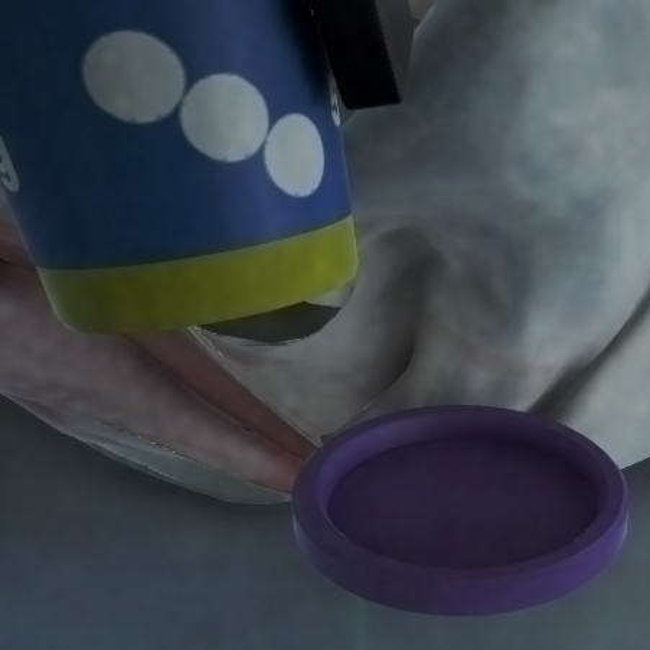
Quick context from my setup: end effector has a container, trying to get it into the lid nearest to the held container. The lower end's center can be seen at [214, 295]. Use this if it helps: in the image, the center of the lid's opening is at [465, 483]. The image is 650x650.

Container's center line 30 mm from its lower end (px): [148, 55]
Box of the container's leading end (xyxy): [59, 262, 360, 335]
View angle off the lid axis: 57°
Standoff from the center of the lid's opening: 32.5 mm
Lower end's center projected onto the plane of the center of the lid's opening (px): [238, 497]

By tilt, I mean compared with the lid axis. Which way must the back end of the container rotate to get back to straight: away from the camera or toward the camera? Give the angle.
Toward the camera, 14°

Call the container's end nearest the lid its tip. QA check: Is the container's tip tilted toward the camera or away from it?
The tip is tilted 14° toward the camera.

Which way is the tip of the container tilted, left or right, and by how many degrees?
Right, 10 degrees

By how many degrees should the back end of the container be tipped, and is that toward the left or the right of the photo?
10°, toward the right.

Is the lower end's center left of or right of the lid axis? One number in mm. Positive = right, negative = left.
-33.1

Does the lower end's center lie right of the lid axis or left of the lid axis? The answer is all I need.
Left

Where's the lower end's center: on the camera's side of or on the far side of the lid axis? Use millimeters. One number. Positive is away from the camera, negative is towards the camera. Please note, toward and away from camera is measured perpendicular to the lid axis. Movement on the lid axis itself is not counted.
-1.8

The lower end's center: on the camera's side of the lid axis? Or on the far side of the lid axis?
Camera's side
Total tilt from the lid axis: 17°
